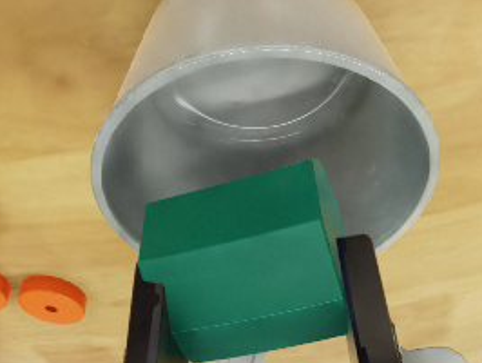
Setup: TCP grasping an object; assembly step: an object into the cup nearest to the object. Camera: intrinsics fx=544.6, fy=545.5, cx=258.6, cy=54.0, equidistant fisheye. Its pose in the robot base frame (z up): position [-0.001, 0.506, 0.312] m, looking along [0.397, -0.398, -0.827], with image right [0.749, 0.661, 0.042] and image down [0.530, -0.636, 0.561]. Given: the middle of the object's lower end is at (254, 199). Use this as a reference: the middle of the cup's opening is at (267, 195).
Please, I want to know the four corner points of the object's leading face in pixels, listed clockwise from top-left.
(167, 194), (317, 153), (337, 202), (199, 238)

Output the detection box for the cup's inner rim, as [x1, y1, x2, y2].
[101, 59, 429, 282]

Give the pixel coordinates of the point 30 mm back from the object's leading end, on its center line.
(259, 306)

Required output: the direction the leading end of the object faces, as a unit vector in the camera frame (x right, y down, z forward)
[-0.05, -0.55, 0.83]

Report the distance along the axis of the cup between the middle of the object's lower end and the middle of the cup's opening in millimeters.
1.2 mm

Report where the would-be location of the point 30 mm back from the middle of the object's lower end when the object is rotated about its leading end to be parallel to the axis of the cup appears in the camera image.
(259, 307)

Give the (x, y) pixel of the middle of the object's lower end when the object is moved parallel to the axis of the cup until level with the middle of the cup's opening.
(253, 196)

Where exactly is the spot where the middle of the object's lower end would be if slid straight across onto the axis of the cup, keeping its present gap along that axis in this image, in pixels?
(267, 199)

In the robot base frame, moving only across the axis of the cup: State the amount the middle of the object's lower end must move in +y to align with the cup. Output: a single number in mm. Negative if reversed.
2.2

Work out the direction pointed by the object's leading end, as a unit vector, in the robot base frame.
[0.00, -0.01, -1.00]

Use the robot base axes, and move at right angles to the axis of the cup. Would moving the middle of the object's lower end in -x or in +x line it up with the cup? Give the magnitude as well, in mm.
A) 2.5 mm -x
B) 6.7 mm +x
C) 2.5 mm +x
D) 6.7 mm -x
C

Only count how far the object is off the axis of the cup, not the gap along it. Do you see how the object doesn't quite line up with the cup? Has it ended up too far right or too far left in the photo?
It's ended up too far left.

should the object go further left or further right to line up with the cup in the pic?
further right

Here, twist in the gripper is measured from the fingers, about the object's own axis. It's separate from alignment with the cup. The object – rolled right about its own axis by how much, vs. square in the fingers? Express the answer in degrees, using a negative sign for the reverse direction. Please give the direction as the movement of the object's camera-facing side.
-13

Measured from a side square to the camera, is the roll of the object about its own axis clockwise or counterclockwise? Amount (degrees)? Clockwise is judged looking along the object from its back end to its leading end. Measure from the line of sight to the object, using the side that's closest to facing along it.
Counterclockwise, 18°
